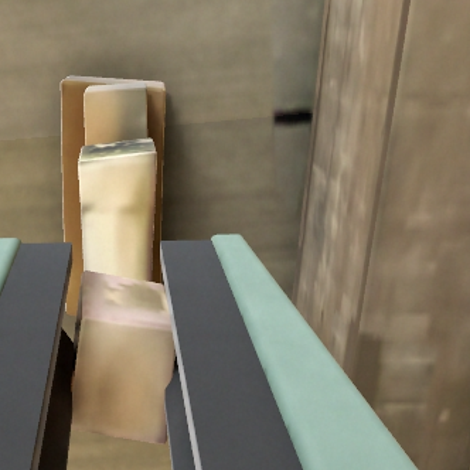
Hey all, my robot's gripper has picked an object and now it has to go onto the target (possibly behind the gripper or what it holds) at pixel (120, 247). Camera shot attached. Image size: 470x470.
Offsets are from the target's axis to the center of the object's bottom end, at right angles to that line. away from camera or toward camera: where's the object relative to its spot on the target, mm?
toward camera, 5.5 mm
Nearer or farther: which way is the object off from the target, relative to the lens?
Nearer
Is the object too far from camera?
No
